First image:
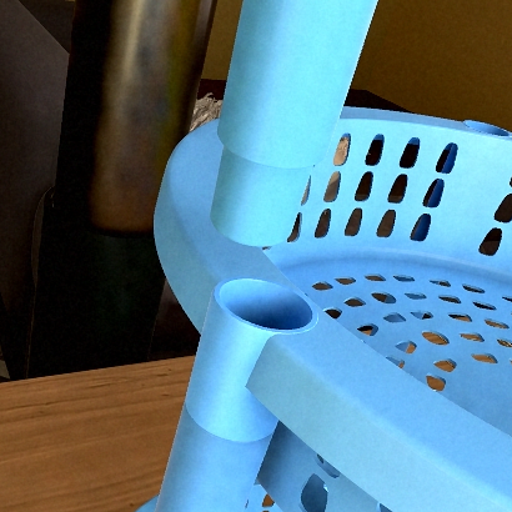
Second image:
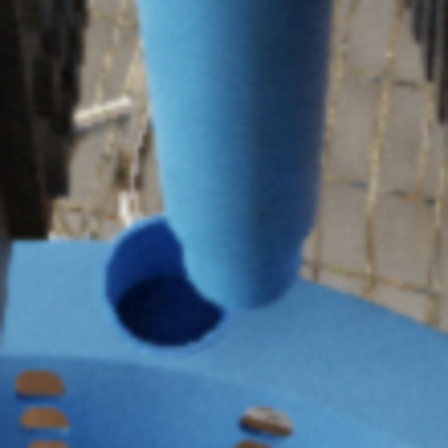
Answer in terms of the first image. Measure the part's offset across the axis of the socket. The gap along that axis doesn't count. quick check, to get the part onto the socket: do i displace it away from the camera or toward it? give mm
toward the camera, 6.7 mm
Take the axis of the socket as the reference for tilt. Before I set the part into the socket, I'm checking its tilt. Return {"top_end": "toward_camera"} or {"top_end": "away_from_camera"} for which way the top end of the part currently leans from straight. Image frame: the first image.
{"top_end": "toward_camera"}
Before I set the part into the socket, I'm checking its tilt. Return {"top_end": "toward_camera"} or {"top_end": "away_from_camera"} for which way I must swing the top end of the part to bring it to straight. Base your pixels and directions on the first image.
{"top_end": "away_from_camera"}
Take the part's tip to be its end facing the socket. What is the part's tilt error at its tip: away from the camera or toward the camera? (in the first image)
The tip is off by 9° away from the camera.
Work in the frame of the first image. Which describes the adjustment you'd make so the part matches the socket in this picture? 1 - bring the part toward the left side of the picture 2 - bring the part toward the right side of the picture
2
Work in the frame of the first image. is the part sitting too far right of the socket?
no
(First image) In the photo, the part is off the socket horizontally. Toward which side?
The left side
